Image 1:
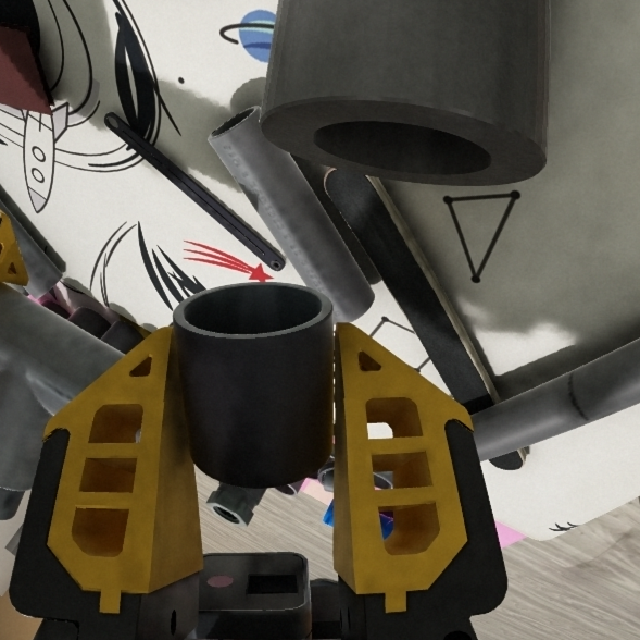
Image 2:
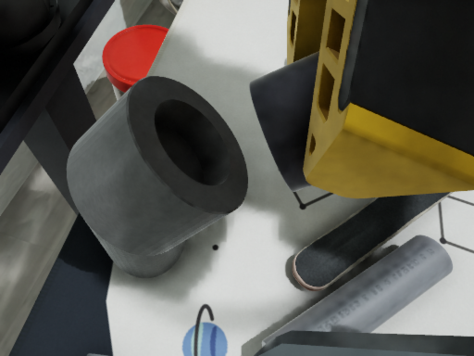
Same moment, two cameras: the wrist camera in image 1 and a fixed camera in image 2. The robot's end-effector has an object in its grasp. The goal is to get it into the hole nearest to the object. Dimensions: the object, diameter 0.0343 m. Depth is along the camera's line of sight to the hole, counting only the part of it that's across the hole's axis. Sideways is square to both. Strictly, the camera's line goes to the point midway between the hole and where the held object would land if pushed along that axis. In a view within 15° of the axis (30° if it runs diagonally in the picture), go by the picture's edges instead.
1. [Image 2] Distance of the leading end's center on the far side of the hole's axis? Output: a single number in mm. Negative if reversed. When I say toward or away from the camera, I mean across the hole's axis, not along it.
-22.9

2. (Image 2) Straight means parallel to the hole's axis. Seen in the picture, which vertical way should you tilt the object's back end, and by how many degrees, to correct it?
Up, 14°

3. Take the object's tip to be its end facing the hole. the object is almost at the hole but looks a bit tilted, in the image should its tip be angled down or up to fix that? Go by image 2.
its tip should be angled down.

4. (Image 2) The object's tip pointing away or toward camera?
toward

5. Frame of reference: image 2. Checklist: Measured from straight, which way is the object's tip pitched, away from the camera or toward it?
The tip is pitched 17° toward the camera.
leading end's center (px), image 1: (252, 306)
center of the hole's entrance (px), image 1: (401, 151)
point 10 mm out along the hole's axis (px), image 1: (396, 197)
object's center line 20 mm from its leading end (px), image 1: (257, 389)
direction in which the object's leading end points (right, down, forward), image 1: [-0.05, -0.93, -0.37]
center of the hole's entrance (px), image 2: (195, 141)
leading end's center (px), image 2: (271, 137)
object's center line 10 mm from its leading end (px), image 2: (304, 124)
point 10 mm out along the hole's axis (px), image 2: (212, 127)
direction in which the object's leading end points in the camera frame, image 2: [-0.91, 0.35, 0.22]
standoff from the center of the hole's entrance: 37.0 mm
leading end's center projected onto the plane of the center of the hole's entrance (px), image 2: (188, 194)
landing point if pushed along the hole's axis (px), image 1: (277, 137)

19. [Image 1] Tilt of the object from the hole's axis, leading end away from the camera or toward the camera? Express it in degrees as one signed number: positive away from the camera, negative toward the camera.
-20

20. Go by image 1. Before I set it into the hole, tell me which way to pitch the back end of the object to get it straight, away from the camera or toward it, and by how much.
Toward the camera by 20°

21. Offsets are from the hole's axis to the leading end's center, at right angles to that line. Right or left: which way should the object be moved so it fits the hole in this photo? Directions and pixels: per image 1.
right
